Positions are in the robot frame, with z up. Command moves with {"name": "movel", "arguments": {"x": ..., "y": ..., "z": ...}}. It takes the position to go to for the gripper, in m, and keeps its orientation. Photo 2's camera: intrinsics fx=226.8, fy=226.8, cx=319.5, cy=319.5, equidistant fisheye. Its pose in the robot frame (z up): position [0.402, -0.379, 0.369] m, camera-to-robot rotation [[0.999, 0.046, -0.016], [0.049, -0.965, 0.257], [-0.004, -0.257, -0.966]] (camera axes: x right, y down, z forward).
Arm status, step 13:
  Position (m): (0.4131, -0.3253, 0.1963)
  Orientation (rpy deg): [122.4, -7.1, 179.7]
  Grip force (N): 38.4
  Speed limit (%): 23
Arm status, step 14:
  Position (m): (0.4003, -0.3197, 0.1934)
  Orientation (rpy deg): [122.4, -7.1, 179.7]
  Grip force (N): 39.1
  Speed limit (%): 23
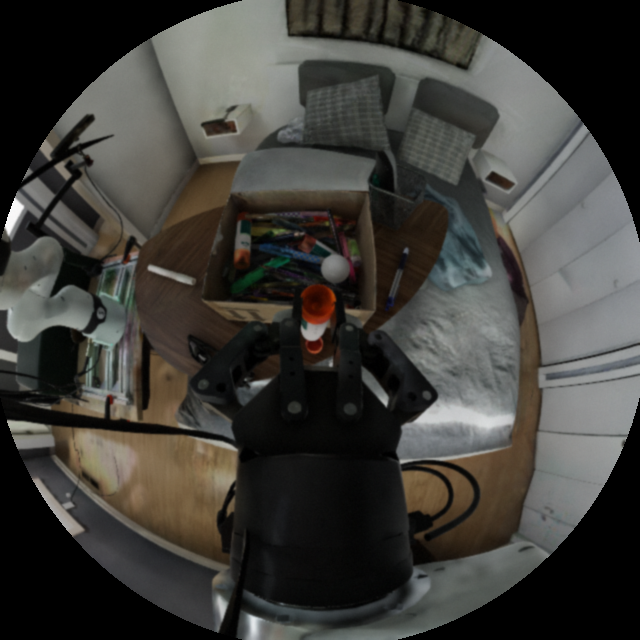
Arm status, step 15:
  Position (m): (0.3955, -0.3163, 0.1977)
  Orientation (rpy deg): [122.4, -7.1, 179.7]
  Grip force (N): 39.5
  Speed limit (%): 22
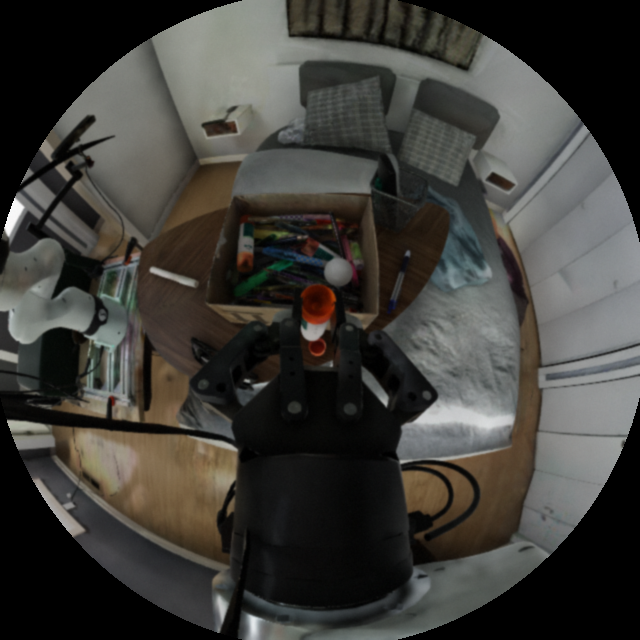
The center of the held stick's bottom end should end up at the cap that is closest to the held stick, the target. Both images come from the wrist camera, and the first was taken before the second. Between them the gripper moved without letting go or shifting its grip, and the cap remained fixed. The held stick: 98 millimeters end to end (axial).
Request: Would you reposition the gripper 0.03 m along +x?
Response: {"name": "movel", "arguments": {"x": 0.4255, "y": -0.3163, "z": 0.1977}}
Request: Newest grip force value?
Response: 39.5 N
